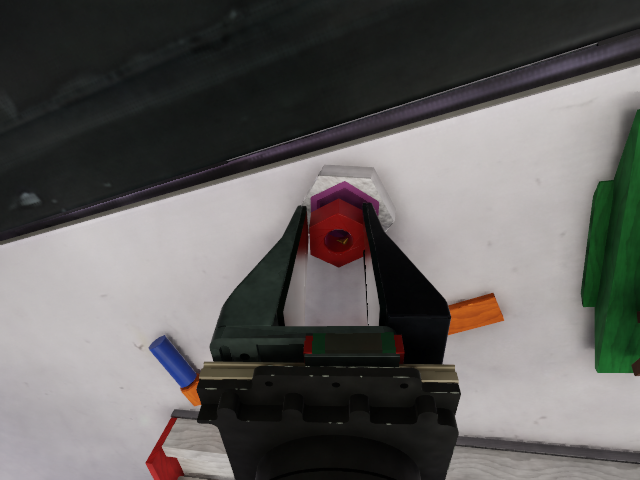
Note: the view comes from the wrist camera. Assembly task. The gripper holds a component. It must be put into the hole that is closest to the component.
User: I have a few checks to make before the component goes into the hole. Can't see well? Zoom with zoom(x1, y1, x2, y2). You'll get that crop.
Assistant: zoom(270, 170, 390, 290)
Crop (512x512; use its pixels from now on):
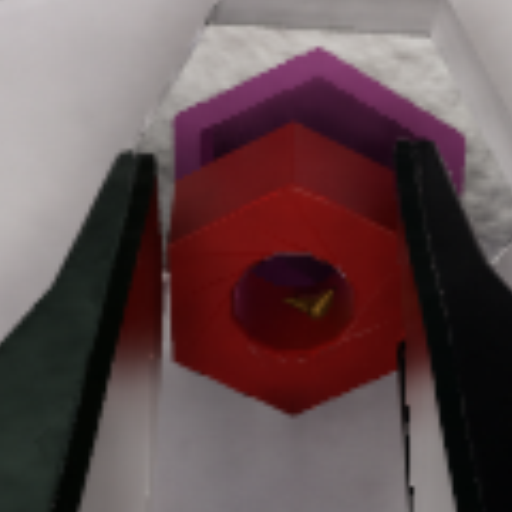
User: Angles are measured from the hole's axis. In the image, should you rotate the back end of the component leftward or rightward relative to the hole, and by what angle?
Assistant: Leftward, 9°
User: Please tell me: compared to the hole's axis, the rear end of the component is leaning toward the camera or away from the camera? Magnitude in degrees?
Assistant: Away, 2 degrees
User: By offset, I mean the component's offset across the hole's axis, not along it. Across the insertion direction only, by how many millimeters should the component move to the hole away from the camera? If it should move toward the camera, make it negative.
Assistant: -3 mm
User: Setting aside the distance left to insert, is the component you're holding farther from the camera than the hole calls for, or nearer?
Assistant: Farther
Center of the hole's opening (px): (315, 201)
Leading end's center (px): (293, 238)
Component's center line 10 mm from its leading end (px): (293, 286)
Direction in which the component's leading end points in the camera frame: [0.04, -0.57, 0.82]
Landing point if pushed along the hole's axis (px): (300, 217)
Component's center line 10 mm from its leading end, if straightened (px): (280, 279)
